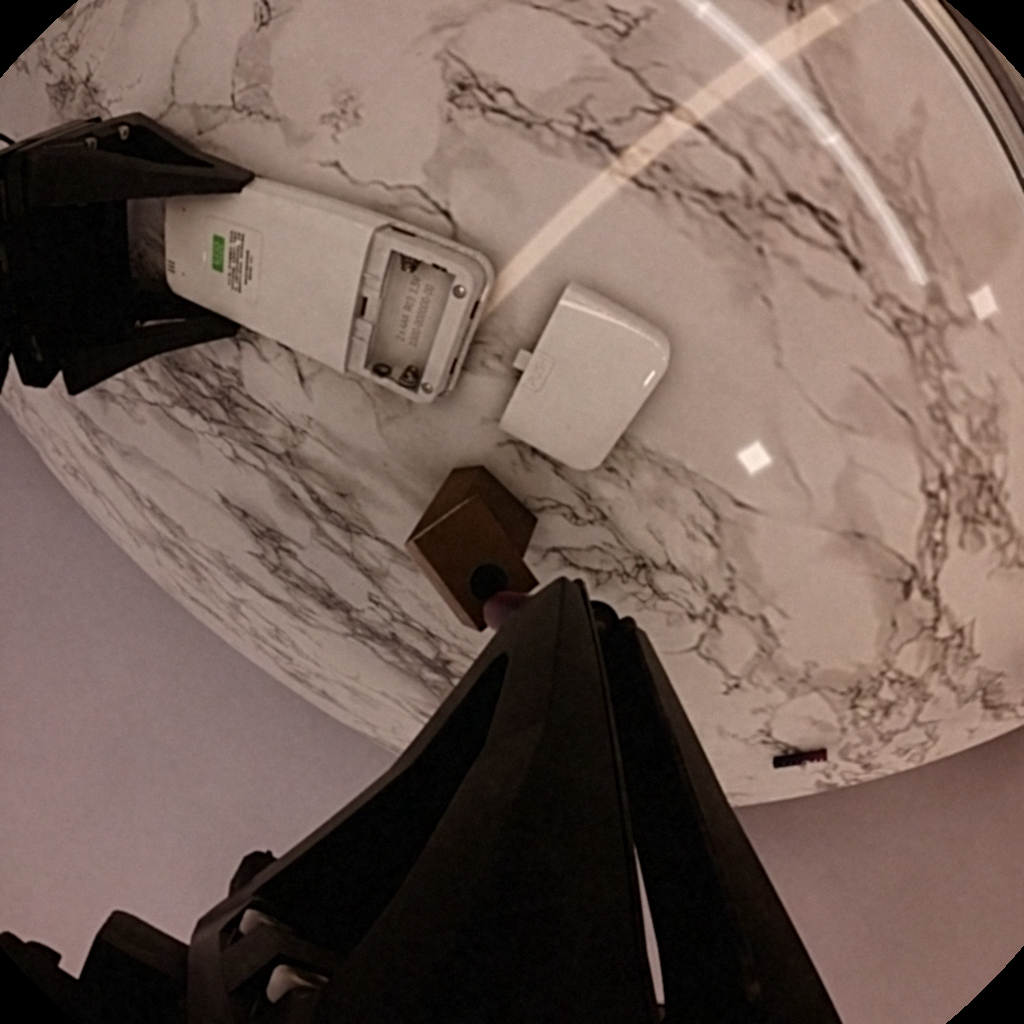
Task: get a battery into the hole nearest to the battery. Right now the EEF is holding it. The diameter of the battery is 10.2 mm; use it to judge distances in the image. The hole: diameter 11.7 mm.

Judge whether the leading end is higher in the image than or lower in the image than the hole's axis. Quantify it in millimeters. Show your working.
Leading end at (503, 612), hole at (489, 583)
Gap along the axis ≈ 27.3 mm
Pushed straight in, it lands at (473, 605)
Its miss has a component of 24.0 px down in the image
Scale that way ≈ 3.35 px/mm
Offset = 24.0 / 3.35 = 7.2 mm
Answer: 7.2 mm lower

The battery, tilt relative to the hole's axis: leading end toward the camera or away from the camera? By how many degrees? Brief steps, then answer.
If it were straight, the battery would be seen about 19° from end-on
It's seen about 20° from end-on
Its tail end leans 20 - 19 = 1° away from the camera, so its leading end points toward the camera
Answer: 1° toward

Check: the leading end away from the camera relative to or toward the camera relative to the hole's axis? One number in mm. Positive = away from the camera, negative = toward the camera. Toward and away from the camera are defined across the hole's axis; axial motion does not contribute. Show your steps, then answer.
Leading end at (503, 612), hole at (489, 583)
Gap along the axis ≈ 27.3 mm
Pushed straight in, it lands at (473, 605)
Its miss has a component of 12.5 px toward the camera
Scale that way ≈ 3.23 px/mm
Offset = 12.5 / 3.23 = 3.9 mm
Answer: -3.9
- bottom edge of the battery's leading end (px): (499, 633)
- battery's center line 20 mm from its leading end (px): (536, 620)
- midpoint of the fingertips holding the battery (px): (578, 621)
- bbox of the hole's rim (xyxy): [470, 563, 507, 602]
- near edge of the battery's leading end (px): (482, 609)
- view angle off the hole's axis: 17°
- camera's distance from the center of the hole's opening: 13.9 cm
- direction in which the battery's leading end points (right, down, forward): [-0.35, 0.12, 0.93]
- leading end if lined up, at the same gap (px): (522, 585)
